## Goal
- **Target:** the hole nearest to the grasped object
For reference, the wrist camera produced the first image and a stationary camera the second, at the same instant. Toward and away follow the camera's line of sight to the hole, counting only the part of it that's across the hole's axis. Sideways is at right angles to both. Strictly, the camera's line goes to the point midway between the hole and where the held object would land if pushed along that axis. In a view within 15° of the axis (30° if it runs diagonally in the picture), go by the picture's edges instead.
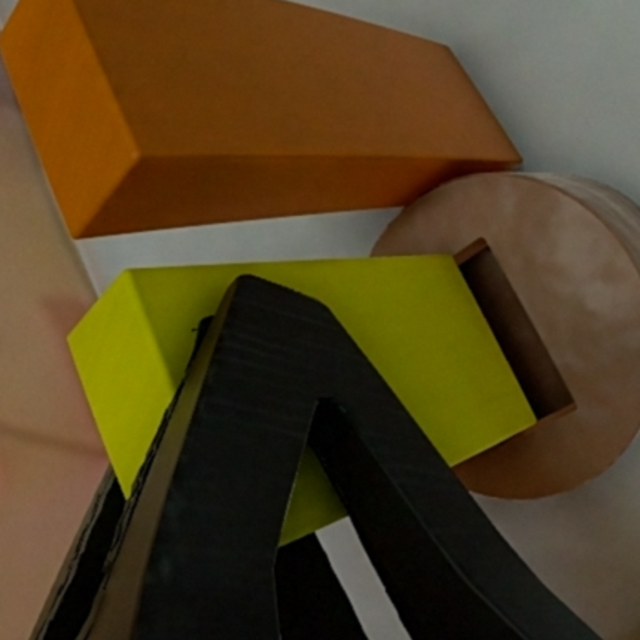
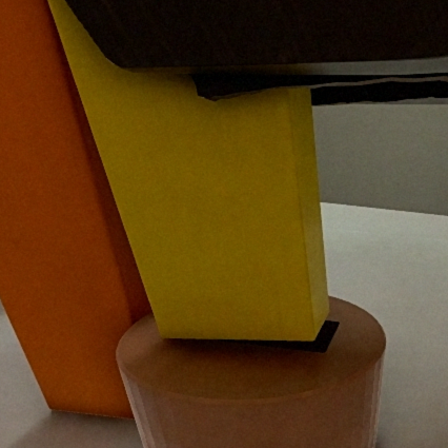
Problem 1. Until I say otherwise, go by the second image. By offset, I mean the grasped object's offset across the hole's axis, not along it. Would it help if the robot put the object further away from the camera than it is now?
Yes
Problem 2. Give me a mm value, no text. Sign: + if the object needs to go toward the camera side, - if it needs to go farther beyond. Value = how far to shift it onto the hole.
-3.9
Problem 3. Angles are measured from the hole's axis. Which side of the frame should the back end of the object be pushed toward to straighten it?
Right
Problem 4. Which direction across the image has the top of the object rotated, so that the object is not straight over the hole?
Left
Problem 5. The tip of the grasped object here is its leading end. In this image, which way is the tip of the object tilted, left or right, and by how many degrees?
Right, 5 degrees
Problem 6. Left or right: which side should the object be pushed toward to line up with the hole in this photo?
right
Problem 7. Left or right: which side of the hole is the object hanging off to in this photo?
left
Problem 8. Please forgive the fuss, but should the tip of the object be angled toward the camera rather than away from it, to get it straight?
No
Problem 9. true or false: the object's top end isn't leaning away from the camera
false
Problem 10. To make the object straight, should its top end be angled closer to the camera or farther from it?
It should be angled closer to the camera.
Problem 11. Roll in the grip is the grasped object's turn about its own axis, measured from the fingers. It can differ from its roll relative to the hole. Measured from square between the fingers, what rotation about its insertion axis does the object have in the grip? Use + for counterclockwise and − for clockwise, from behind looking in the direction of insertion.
-6°
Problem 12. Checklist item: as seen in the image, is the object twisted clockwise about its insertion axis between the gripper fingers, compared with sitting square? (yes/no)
Yes
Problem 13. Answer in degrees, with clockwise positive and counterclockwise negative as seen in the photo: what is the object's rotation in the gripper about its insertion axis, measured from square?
+6°
